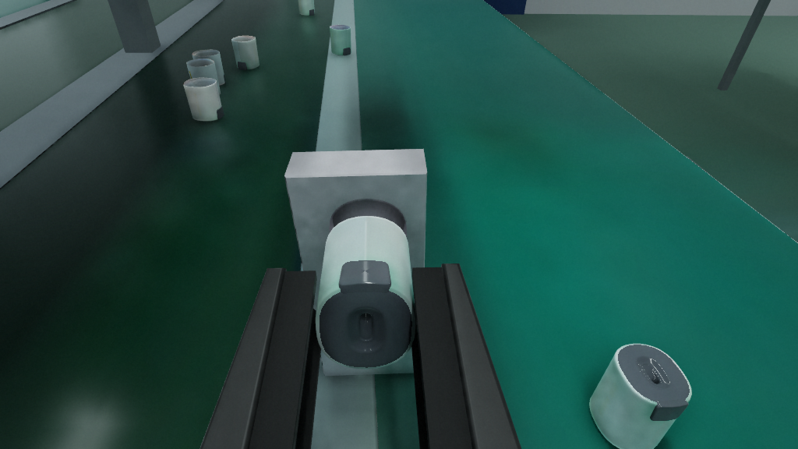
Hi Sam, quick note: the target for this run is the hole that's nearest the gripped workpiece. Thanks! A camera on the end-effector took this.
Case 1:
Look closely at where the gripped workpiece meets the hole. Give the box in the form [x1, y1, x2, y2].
[190, 90, 480, 380]
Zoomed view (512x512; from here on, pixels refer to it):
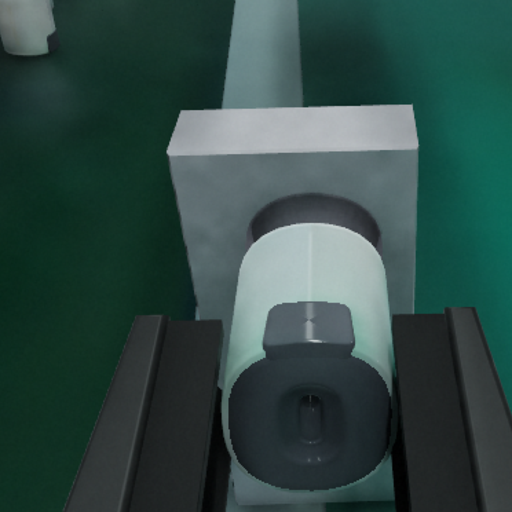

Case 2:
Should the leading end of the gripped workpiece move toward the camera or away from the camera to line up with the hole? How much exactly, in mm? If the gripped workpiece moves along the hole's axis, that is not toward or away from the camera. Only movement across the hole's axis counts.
3.9 mm away

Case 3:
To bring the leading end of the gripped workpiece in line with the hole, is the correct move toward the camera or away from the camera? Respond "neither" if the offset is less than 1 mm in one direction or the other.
Away

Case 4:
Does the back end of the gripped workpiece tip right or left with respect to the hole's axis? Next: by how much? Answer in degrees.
1 degree right

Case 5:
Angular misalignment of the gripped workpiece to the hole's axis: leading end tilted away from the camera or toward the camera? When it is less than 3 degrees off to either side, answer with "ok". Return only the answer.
Away

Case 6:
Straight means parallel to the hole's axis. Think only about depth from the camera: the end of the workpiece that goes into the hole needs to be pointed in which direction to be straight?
Toward the camera

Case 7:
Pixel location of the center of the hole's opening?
[314, 254]

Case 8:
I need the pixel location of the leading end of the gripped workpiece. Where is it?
[312, 293]

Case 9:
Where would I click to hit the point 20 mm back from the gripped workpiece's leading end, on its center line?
[311, 360]

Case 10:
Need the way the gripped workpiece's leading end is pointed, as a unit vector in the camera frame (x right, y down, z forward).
[-0.05, -0.48, 0.88]

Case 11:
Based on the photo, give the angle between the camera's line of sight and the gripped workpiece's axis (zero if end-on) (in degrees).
33

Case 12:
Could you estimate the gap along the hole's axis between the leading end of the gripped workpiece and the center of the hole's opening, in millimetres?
16.7

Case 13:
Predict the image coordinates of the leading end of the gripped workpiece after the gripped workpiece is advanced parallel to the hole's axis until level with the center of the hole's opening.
[315, 239]

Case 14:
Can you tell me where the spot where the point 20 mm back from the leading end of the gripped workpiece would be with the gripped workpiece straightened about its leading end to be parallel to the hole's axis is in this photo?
[309, 373]

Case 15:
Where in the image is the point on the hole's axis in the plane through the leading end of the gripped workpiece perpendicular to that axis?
[311, 309]
